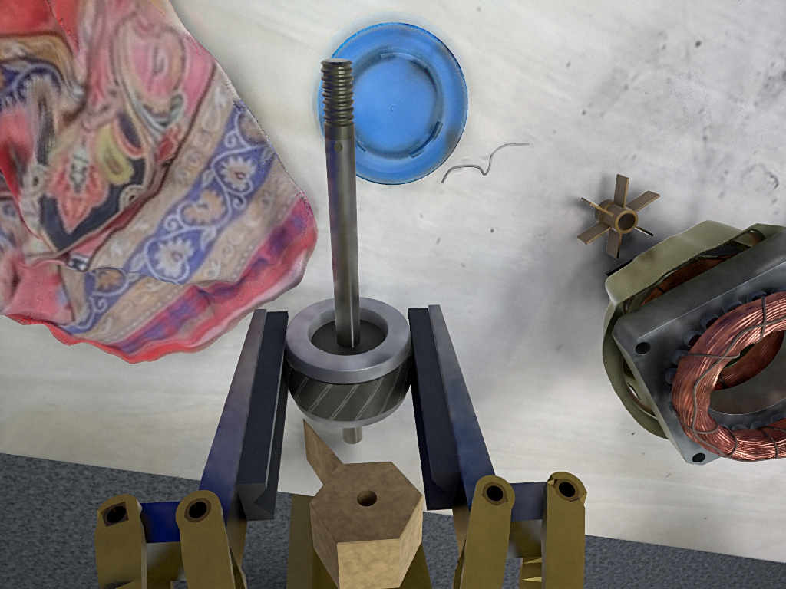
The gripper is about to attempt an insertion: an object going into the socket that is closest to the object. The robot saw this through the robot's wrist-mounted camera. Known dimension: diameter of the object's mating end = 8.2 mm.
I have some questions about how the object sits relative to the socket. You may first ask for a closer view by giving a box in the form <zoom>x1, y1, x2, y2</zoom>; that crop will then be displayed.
<zoom>280, 350, 460, 530</zoom>
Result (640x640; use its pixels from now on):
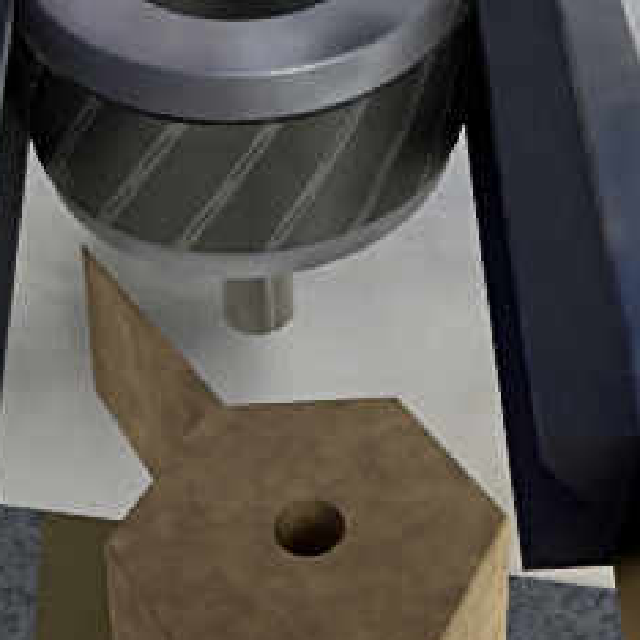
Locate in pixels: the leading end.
(258, 310)
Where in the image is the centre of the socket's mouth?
(309, 527)
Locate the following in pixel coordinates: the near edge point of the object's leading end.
(259, 339)
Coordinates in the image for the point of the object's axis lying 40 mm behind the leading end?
(247, 40)
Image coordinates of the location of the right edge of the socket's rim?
(345, 524)
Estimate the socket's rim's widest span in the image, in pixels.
73 px
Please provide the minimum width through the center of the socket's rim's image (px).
58 px
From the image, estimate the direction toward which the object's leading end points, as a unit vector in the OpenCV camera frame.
[-0.01, 0.84, 0.54]
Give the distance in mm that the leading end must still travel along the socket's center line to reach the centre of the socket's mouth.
34.7 mm
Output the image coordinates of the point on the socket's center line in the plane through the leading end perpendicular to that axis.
(303, 306)
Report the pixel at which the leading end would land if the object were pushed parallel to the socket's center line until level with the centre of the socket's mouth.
(267, 532)
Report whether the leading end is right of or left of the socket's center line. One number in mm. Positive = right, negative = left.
-5.1
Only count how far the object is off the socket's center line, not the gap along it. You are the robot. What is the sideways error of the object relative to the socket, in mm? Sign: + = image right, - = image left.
-5.1 mm
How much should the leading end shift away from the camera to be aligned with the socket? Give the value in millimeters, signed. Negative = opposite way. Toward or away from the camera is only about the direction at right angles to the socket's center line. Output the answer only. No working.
0.3
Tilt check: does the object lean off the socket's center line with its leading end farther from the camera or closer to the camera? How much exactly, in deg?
farther, 7 degrees
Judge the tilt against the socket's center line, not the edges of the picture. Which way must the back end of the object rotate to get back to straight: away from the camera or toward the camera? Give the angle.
Away from the camera, 7°
